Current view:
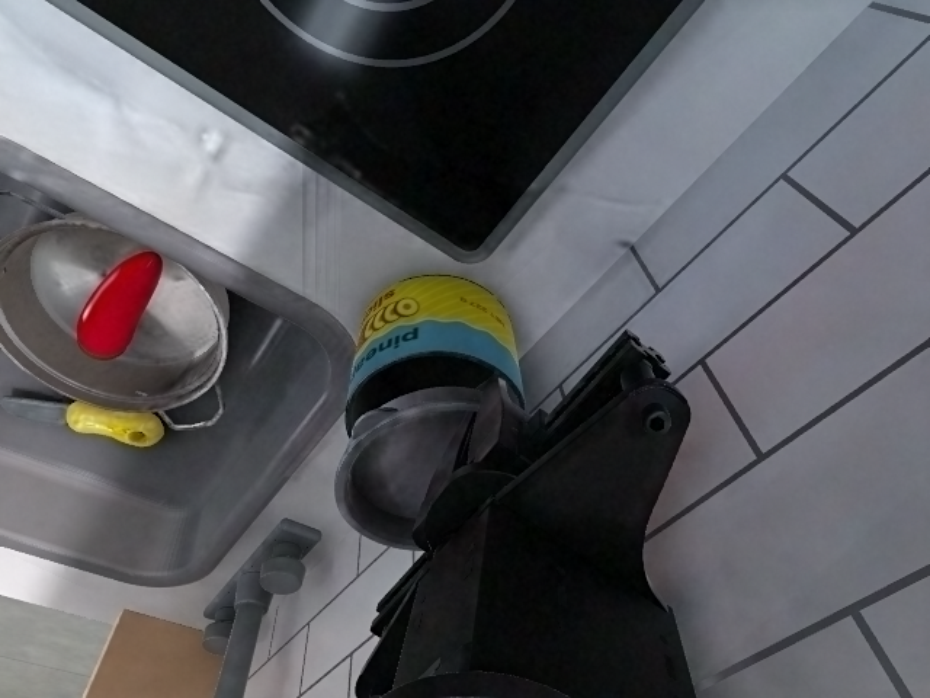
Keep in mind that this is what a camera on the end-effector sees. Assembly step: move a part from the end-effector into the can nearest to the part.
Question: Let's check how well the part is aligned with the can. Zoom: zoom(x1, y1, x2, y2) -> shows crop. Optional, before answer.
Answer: zoom(290, 260, 630, 600)
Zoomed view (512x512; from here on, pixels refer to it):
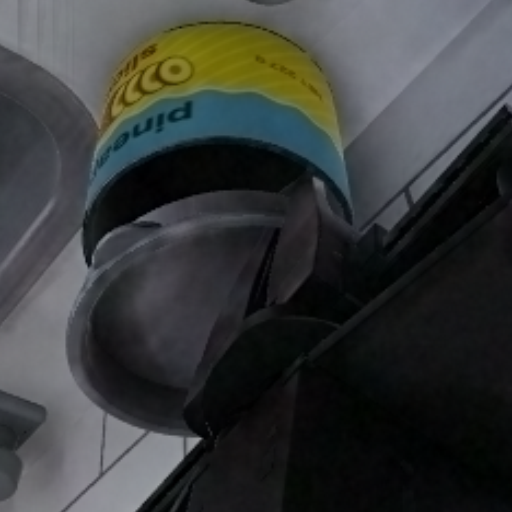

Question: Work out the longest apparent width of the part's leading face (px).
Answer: 275

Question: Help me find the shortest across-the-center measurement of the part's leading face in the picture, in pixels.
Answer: 192

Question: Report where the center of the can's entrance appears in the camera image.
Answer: x=219, y=245

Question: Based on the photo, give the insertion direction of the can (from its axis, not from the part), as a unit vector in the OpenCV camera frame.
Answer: [-0.04, -0.61, 0.79]

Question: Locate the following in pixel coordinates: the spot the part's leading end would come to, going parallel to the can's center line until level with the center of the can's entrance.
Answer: x=219, y=235

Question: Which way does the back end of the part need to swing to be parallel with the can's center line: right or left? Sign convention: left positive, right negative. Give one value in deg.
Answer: 9

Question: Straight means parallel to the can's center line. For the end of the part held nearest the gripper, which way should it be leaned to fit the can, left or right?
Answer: left

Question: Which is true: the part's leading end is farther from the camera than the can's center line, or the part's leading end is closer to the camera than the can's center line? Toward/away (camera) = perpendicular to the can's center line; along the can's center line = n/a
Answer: Closer

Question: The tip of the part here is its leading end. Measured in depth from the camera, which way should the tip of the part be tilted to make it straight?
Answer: Toward the camera

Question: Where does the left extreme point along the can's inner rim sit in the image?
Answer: x=89, y=246

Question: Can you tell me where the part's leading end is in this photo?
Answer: x=220, y=296
